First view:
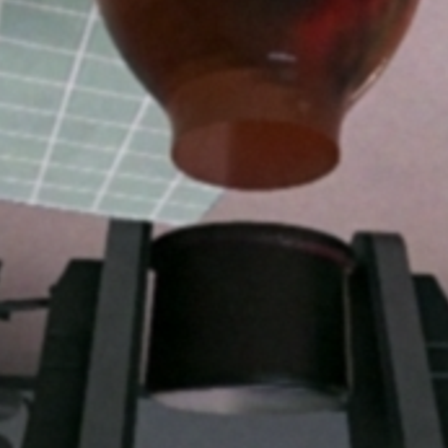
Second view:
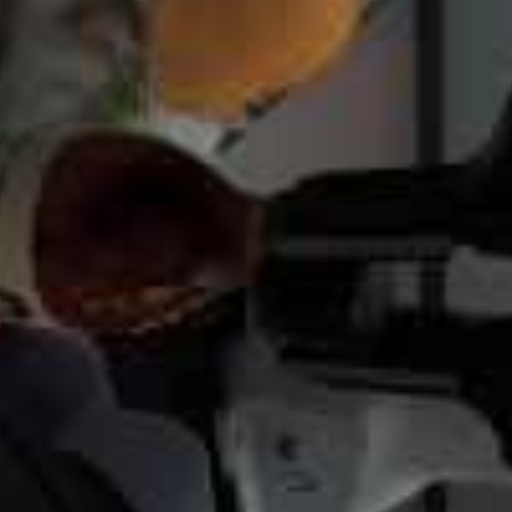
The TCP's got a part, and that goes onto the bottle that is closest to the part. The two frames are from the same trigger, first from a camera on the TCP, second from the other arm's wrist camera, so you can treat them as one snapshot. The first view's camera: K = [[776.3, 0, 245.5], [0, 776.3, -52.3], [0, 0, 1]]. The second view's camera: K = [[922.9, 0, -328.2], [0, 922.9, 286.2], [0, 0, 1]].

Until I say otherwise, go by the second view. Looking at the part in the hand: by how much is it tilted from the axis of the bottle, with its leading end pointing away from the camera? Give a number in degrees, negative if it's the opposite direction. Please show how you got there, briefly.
If it were straight, the part would be seen about 73° from end-on
It's seen about 71° from end-on
Its rear end leans 73 - 71 = 2° towards the camera, so its leading end points away from the camera
Final answer: 2
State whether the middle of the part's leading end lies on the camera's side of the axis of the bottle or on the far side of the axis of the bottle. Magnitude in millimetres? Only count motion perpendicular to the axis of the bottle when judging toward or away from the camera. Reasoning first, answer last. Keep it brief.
The second view: leading end at (281, 281), bottle at (260, 241)
The first view: leading end at (250, 254), bottle at (255, 158)
Let g be the gap along the axis, d the offset away from the second view's camera, and s the offset downward in the second view
s ≈ 10.5 mm
In the second view it looks 5.7 mm out along the axis: 0.95 g + 0.32 d - 0.01 s = 5.7
In the first view it looks -0.7 mm across the axis (right is positive): 0.73 d + 0.68 s = -0.7
Solving: g = 9.7 mm, d = -10.7 mm
Final answer: 10.7 mm to the camera's side
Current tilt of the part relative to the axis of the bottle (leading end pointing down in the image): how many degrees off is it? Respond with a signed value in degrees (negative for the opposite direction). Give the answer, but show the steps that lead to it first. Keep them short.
Leading end at (281, 281)
20 mm back along its center line: (372, 291)
If it were straight, that would be at (373, 290)
The difference has a component of 1.3 px down in the image
At about 4.06 px/mm, that's 1.3 / 4.06 = 0.3 mm
Its rear end leans asin(0.3 / 20) = 1° that way, so its leading end points up in the image
Final answer: -1
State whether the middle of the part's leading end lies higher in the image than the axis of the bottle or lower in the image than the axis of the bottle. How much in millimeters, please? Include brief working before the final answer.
Leading end at (281, 281), bottle at (260, 241)
Gap along the axis ≈ 9.7 mm
Pushed straight on, it lands at (240, 278)
Its miss has a component of 38.3 px down in the image
Scale that way ≈ 3.65 px/mm
Offset = 38.3 / 3.65 = 10.5 mm
Final answer: 10.5 mm lower
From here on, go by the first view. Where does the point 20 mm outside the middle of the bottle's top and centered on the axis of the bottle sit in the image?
(254, 295)
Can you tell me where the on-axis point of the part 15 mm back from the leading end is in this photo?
(248, 357)
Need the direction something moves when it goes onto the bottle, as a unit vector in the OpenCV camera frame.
[0.01, -0.78, 0.63]
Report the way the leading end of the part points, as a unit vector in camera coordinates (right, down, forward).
[0.02, -0.80, 0.60]
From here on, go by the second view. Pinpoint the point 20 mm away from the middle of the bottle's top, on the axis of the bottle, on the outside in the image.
(345, 246)
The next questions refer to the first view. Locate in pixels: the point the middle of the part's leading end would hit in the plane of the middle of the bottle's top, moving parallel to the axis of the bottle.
(251, 195)
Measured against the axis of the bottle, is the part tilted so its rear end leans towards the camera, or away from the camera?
away
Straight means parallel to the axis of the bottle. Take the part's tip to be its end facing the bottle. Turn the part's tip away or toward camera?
away
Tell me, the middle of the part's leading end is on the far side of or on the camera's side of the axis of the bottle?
far side
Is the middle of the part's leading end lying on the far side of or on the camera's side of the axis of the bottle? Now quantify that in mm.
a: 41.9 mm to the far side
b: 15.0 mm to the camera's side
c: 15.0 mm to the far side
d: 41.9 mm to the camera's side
c
